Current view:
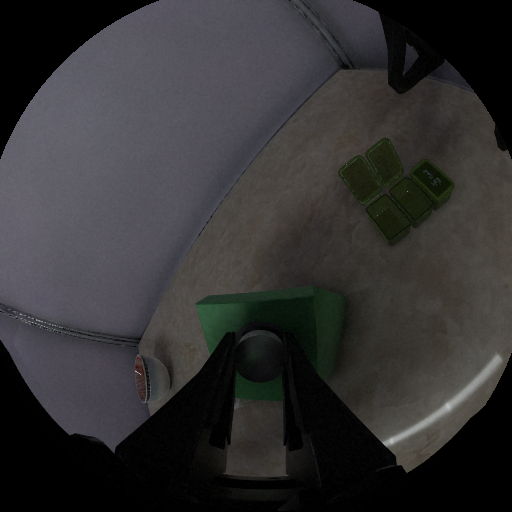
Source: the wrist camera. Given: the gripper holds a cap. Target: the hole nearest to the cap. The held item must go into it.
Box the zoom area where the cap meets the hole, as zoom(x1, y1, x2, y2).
zoom(220, 300, 320, 400)
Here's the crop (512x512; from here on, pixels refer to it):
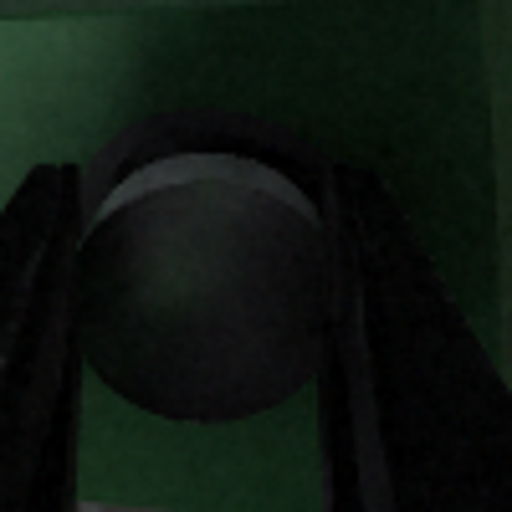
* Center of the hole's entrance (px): [218, 239]
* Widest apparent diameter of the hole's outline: 248 px
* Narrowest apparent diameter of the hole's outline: 194 px
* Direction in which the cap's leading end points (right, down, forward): [0.03, 0.19, 0.98]
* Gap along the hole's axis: 7 mm
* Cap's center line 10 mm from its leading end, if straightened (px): [185, 322]
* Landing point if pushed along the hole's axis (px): [219, 236]
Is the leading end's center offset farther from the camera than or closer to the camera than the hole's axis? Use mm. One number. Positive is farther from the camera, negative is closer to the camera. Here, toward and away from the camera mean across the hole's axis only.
0
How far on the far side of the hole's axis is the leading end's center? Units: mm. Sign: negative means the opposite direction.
0
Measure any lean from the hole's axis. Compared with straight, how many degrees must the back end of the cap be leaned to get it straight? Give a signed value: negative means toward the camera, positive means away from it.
+21°
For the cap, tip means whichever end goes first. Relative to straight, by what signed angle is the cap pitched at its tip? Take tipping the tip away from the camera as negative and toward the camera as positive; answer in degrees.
-21°
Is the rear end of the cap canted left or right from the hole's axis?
Right
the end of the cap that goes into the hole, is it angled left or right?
left
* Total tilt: 22 deg
